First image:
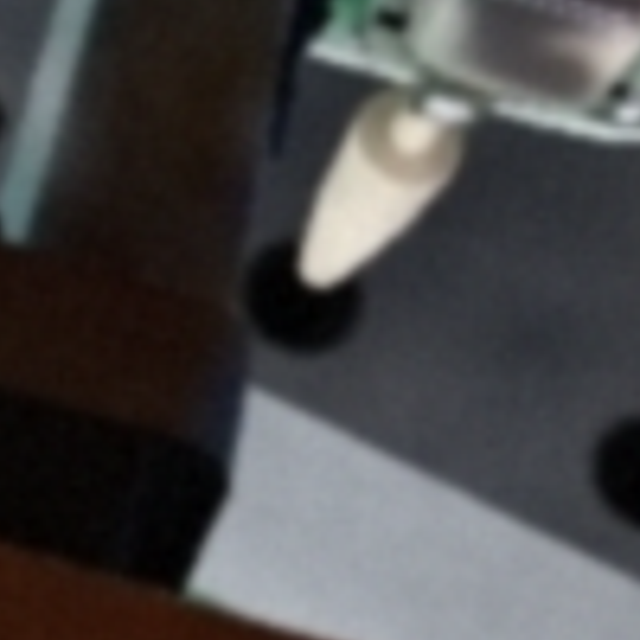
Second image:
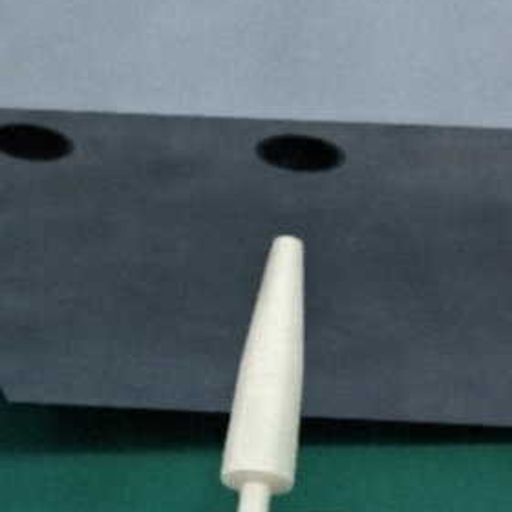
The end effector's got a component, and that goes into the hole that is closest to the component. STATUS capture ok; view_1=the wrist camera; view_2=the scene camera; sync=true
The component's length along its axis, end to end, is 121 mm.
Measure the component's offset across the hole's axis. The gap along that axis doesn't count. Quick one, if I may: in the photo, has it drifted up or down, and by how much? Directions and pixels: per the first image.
Down, 1.7 mm

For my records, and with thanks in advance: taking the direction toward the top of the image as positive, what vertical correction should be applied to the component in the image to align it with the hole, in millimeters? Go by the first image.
+1.7 mm

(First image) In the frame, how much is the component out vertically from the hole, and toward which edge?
1.7 mm, toward the bottom edge

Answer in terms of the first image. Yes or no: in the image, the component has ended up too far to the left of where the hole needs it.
Yes
